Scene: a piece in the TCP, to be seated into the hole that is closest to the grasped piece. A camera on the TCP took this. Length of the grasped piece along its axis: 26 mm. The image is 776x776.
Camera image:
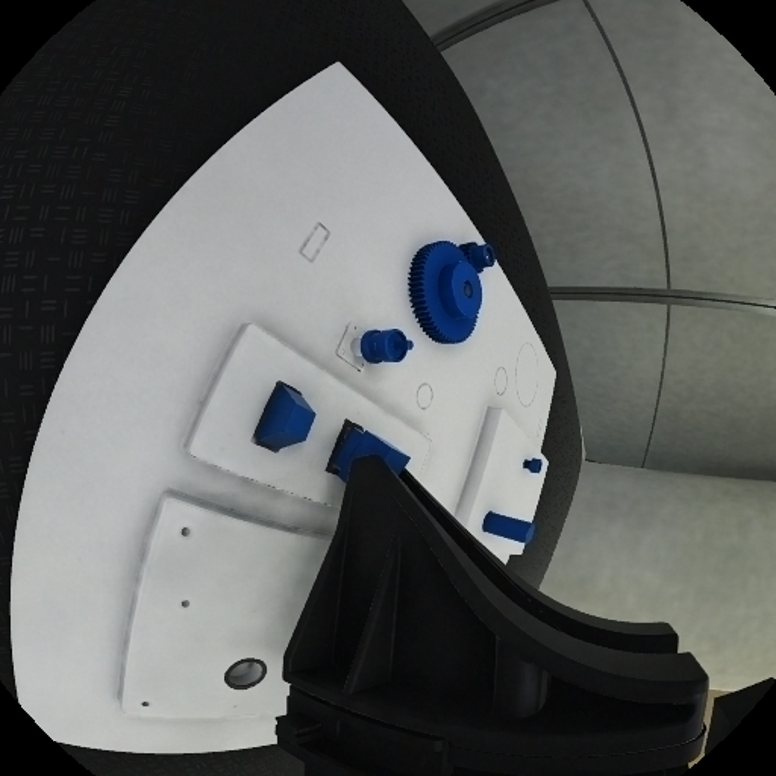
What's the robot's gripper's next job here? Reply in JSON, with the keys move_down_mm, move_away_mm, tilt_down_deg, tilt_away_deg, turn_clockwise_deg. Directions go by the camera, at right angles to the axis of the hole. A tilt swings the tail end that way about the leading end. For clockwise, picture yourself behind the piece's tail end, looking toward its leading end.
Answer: {"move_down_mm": 1.6, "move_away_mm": 3.0, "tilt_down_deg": -16, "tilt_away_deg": 0, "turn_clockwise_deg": 0}
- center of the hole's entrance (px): (348, 450)
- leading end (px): (348, 446)
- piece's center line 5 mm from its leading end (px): (354, 451)
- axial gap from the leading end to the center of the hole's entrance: 3 mm
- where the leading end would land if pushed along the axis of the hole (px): (344, 445)
